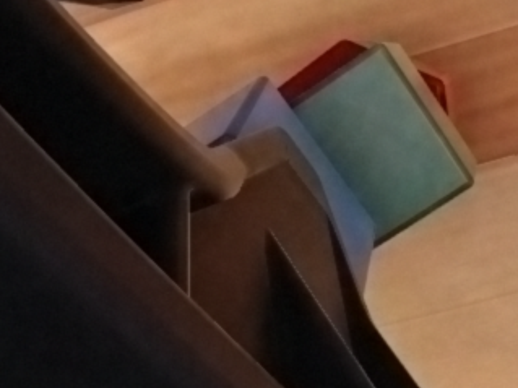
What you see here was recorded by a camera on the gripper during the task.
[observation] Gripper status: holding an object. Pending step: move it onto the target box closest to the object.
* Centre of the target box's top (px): (356, 160)
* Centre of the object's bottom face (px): (250, 196)
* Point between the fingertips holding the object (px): (181, 195)
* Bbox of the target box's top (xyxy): [238, 38, 477, 277]
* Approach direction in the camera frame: [0.25, -0.02, 0.97]
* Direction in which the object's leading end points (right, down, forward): [0.19, -0.27, 0.94]
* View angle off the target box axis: 10°
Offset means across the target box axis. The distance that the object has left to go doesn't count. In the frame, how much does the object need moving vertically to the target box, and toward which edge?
4.7 mm, toward the top edge
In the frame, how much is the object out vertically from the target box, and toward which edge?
4.7 mm, toward the bottom edge
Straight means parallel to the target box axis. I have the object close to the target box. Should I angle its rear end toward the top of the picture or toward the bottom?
Top
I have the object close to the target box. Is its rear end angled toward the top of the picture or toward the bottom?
Bottom
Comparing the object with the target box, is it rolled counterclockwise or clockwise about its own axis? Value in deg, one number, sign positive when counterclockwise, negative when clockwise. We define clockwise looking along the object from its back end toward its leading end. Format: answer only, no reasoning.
-1
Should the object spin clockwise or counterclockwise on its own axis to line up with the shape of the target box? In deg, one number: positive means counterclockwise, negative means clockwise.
1
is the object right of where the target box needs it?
no
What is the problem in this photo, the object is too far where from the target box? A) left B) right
A
